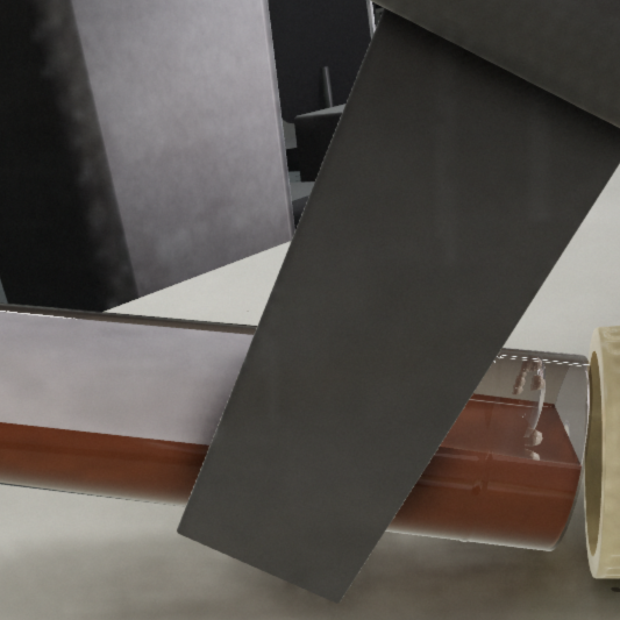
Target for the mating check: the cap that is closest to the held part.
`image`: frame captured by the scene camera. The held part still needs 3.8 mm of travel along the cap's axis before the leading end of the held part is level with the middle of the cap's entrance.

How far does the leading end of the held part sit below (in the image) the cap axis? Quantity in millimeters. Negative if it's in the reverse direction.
0
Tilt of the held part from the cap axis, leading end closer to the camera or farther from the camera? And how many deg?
9° farther
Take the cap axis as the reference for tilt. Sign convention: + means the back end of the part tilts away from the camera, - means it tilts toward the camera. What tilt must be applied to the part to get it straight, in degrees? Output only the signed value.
+9
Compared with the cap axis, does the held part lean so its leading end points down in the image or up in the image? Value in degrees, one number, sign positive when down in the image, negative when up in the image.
9
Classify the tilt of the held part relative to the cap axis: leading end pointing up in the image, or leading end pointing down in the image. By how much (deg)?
9° down
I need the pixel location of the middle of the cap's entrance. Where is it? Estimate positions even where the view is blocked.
(593, 455)
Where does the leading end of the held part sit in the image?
(563, 454)
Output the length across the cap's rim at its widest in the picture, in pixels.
205
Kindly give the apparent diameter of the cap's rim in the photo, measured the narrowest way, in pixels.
18
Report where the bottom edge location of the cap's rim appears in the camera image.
(592, 556)
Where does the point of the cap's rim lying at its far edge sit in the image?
(585, 455)
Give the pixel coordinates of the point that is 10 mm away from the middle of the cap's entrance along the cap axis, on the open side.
(518, 458)
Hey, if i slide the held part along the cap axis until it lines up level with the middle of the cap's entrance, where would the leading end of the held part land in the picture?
(593, 453)
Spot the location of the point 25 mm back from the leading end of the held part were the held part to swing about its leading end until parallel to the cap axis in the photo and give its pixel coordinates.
(387, 461)
